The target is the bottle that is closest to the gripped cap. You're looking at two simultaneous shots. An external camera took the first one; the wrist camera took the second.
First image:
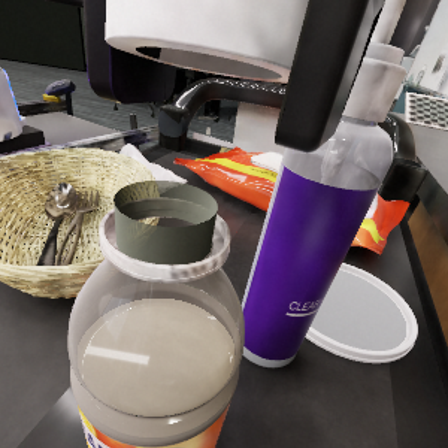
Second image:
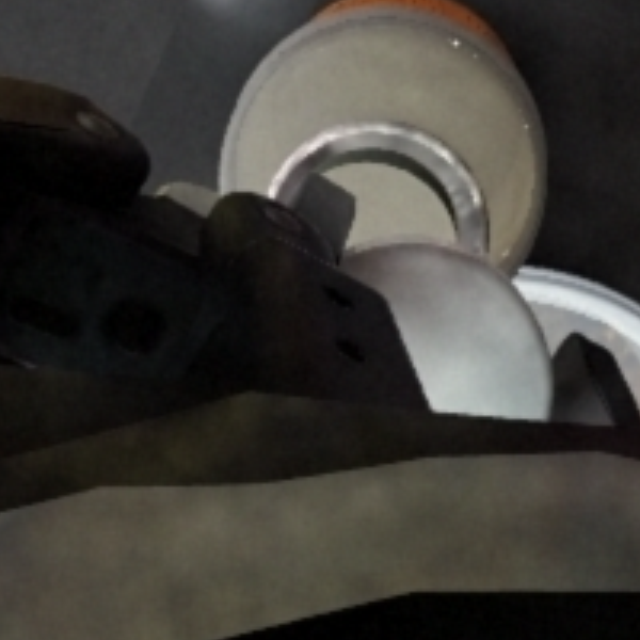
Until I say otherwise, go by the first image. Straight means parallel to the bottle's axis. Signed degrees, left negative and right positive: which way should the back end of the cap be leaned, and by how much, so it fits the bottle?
-1.9°
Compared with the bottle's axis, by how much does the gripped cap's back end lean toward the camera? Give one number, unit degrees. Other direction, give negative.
-8.5
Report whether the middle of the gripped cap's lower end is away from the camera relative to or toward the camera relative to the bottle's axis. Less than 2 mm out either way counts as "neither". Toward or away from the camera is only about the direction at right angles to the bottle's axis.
toward
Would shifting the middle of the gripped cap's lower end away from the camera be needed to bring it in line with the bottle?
yes
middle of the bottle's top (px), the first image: (168, 226)
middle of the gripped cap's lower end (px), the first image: (209, 65)
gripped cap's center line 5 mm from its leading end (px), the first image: (214, 29)
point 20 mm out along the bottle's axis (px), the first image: (172, 149)
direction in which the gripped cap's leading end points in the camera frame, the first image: [-0.16, 0.86, 0.48]
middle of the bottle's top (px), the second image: (374, 241)
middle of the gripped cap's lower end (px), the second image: (404, 377)
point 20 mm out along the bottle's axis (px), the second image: (367, 278)
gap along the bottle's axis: 37 mm
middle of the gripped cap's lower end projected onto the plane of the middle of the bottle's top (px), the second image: (411, 290)
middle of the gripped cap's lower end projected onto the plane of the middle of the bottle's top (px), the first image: (189, 243)
